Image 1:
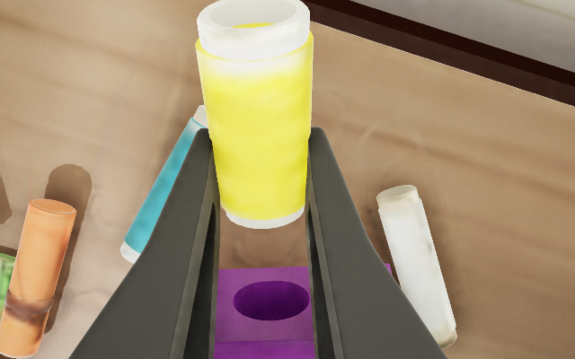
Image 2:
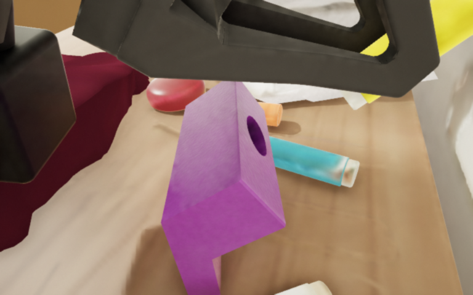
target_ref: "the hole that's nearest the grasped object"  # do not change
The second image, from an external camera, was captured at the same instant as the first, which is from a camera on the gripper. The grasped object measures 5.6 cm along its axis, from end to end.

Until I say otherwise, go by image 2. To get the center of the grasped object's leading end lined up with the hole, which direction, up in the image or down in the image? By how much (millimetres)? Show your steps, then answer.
Leading end at (341, 94), hole at (256, 134)
Gap along the axis ≈ 32.9 mm
Pushed straight in, it lands at (261, 140)
Its miss has a component of 7.0 px down in the image
Scale that way ≈ 2.63 px/mm
Offset = 7.0 / 2.63 = 2.7 mm
Answer: up, 2.7 mm
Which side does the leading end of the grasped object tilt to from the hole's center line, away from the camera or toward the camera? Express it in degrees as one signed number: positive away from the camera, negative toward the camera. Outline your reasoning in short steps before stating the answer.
If it were straight, the grasped object would be seen about 91° from end-on
It's seen about 86° from end-on
Its rear end leans 91 - 86 = 5° toward the camera, so its leading end points away from the camera
Answer: 5
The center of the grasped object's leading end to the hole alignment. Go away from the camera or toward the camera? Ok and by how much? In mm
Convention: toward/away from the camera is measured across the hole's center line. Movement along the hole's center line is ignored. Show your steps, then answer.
Image 2: leading end at (341, 94), hole at (256, 134)
Image 1: leading end at (265, 211), hole at (271, 300)
Let g be the gap along the axis, d the offset away from image 2's camera, and s the offset downward in image 2
s ≈ 2.7 mm
In image 2 it looks 32.2 mm out along the axis: 0.96 g + 0.26 d = 32.2
In image 1 it looks 0.3 mm across the axis (right is positive): -0.8 d + 0.6 s = 0.3
Solving: g = 33.1 mm, d = 1.6 mm
Answer: toward, 1.6 mm
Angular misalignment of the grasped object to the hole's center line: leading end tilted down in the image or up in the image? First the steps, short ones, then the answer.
Leading end at (341, 94)
30 mm back along its center line: (426, 33)
If it were straight, that would be at (430, 43)
The difference has a component of 10.5 px up in the image
At about 3.23 px/mm, that's 10.5 / 3.23 = 3.3 mm
Its rear end leans asin(3.3 / 30) = 6° that way, so its leading end points down in the image
Answer: down
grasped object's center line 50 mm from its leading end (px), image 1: (251, 40)
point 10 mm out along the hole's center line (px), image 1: (269, 278)
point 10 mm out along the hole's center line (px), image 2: (279, 121)
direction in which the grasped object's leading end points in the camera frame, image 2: [-0.73, 0.55, 0.41]
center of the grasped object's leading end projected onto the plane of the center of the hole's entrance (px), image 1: (271, 291)
